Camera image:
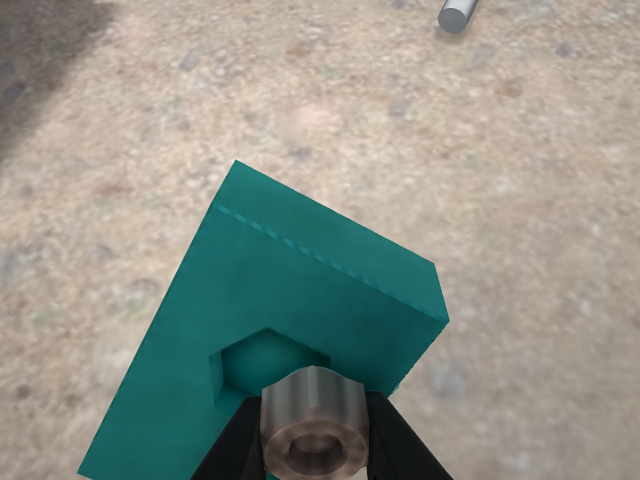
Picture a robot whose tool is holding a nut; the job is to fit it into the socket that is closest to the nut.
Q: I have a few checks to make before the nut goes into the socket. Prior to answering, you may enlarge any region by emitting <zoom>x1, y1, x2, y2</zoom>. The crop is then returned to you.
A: <zoom>100, 140, 440, 480</zoom>
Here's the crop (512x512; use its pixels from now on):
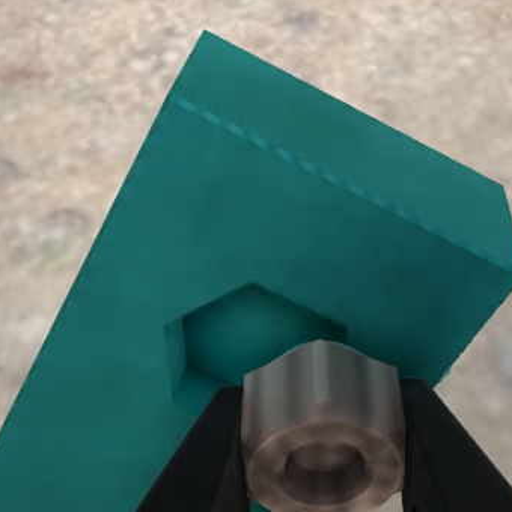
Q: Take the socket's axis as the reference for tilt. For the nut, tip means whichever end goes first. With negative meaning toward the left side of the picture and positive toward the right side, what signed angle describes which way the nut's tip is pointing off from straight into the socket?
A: -6°
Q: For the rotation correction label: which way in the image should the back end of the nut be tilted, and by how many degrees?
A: Left, 6°
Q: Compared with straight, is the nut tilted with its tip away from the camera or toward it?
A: It's tilted with its tip toward the camera.
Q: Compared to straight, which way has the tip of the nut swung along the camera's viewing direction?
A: Toward the camera
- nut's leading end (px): (320, 376)
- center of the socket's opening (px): (256, 367)
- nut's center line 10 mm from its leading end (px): (323, 436)
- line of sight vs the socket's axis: 42 deg
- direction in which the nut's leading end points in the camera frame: [-0.04, -0.52, 0.86]
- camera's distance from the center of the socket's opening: 11.9 cm
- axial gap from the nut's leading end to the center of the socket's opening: 0.8 mm
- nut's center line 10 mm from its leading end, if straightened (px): (316, 432)
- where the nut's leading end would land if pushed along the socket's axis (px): (321, 372)
